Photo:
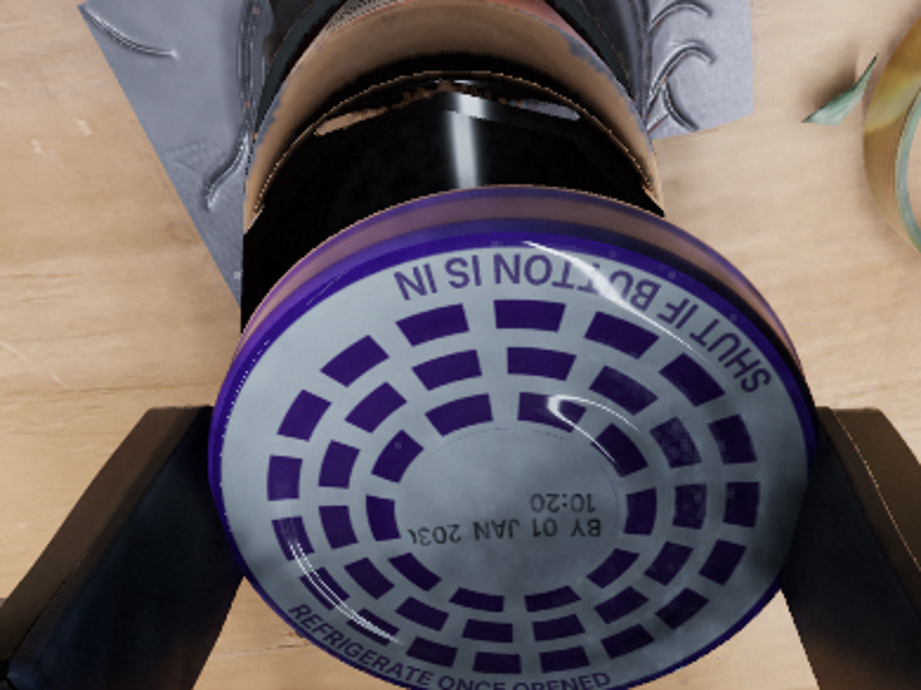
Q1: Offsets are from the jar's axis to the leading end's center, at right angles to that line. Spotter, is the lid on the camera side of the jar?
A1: No

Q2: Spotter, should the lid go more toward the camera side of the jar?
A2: Yes

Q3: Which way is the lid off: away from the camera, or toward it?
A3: away

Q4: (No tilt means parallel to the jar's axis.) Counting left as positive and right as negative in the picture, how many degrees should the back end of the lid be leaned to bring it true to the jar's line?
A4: -5.1°

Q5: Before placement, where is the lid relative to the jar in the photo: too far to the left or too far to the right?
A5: It's too far to the right.
